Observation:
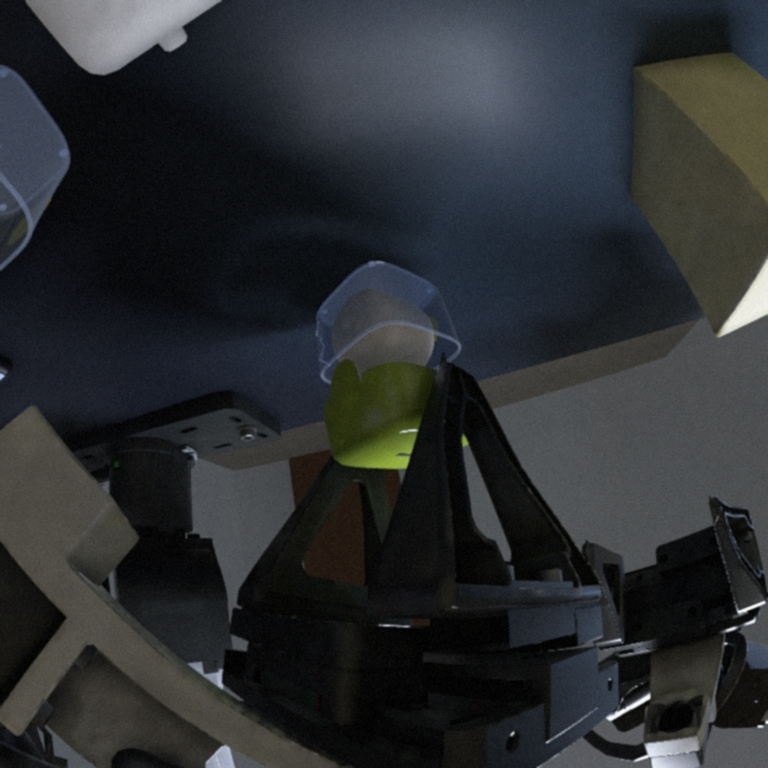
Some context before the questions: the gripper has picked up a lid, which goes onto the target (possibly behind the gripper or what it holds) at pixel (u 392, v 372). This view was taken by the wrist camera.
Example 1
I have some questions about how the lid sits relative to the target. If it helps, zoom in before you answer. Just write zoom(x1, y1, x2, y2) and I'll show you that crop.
zoom(330, 310, 490, 470)
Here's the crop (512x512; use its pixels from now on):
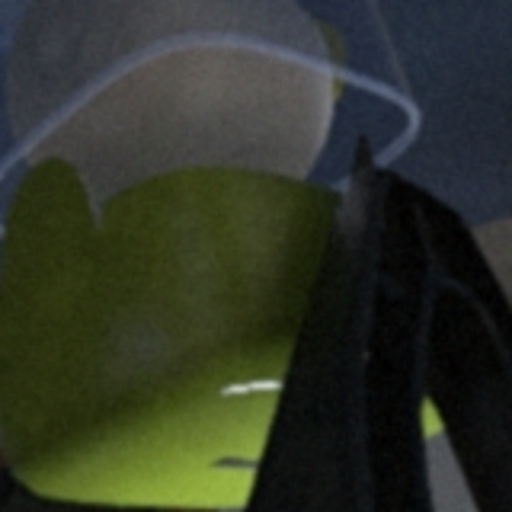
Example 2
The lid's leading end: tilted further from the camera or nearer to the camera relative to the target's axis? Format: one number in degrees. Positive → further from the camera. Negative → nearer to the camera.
1.6
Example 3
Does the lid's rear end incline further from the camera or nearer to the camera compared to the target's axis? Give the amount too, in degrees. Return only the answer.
nearer, 1.6 deg
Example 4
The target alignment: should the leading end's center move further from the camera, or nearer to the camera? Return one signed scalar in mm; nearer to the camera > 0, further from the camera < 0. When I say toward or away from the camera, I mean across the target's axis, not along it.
-3.8
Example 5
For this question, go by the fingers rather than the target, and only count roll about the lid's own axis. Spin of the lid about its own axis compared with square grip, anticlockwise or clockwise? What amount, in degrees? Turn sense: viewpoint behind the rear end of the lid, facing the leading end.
anticlockwise, 0.7 deg
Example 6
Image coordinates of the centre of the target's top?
x=198, y=200
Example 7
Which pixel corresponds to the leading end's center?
x=199, y=207
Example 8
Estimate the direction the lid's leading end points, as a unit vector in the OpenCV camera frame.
[-0.16, -0.88, 0.44]
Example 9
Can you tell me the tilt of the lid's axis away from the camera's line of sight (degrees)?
62.5 deg
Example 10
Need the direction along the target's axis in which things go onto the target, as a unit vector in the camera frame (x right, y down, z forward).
[-0.19, -0.89, 0.42]
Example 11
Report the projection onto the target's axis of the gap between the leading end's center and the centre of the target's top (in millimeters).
2.8 mm
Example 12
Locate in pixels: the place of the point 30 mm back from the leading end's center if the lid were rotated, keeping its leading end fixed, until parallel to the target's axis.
x=256, y=457
